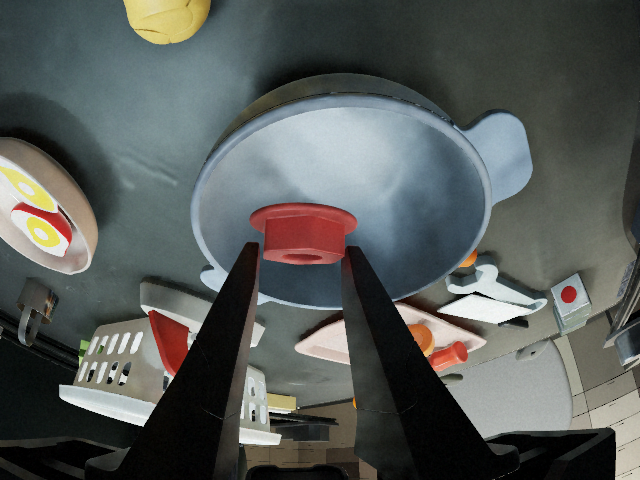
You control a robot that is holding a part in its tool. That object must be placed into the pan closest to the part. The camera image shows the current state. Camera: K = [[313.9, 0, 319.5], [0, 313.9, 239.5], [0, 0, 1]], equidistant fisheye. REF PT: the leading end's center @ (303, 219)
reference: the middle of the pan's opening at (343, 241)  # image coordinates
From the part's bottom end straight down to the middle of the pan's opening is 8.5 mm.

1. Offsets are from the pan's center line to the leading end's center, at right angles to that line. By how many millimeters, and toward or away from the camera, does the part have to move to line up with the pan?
21.7 mm away from the camera.

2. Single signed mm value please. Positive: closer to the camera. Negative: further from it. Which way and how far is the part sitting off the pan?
21.7

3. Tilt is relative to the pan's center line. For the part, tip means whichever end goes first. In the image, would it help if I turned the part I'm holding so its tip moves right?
No

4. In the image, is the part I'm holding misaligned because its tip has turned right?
Yes

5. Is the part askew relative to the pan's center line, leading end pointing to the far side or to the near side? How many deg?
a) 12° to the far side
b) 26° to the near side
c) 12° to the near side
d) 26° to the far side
b

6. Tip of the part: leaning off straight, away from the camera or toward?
Toward

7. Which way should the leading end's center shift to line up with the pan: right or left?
right

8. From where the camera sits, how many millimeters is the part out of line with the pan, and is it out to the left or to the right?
13.9 mm, to the left
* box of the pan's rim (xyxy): [199, 107, 483, 307]
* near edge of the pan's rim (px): (347, 107)
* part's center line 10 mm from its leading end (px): (302, 250)
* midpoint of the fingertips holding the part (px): (309, 247)
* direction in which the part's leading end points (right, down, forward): [0.02, -0.97, 0.23]
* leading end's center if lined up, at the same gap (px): (345, 258)
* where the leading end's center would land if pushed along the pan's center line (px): (304, 201)
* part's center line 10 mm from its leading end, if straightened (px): (302, 244)
